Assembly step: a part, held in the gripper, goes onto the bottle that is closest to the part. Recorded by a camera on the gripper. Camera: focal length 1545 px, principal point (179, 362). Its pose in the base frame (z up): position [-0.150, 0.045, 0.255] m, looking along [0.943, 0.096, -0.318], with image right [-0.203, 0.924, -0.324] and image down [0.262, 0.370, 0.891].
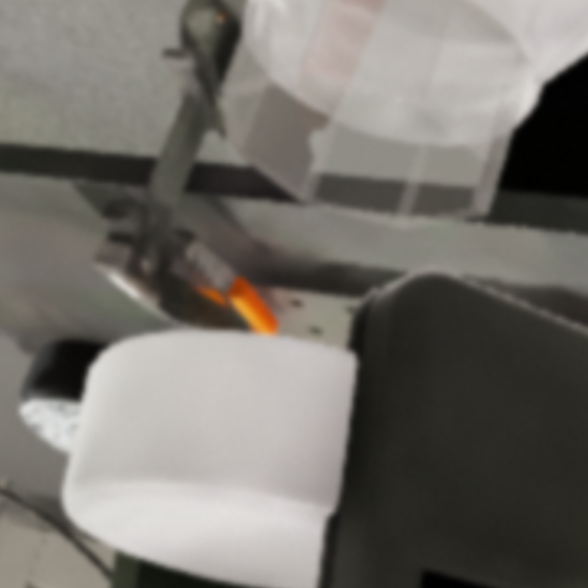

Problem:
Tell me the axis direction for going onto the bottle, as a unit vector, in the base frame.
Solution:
[0.00, 0.00, -1.00]
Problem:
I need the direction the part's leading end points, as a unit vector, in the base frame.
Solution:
[0.04, -0.14, -0.99]
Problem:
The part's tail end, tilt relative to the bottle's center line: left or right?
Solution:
right
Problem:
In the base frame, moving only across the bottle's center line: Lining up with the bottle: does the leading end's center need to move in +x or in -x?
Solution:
-x
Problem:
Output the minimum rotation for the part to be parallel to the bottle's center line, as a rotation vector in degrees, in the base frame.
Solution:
[8, 2, 0]
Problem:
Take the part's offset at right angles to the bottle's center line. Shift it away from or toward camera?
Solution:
Toward
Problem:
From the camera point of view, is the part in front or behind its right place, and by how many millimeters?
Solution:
Behind, 3 mm
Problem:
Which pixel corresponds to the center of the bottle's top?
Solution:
(358, 152)
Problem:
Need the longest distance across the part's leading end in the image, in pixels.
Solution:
383 px
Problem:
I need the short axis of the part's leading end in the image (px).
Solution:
124 px
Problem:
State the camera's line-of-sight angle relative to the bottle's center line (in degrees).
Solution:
62.1°
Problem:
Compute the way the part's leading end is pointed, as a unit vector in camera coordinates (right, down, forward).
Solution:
[0.18, -0.92, 0.33]
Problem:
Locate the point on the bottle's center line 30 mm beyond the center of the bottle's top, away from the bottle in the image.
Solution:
(242, 495)
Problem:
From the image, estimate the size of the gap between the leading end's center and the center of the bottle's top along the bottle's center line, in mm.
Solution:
21 mm
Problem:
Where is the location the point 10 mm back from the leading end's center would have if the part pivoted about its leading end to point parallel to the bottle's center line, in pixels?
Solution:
(237, 518)
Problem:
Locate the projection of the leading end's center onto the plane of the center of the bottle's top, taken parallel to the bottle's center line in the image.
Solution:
(355, 168)
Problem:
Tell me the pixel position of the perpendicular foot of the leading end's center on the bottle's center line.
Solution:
(278, 388)
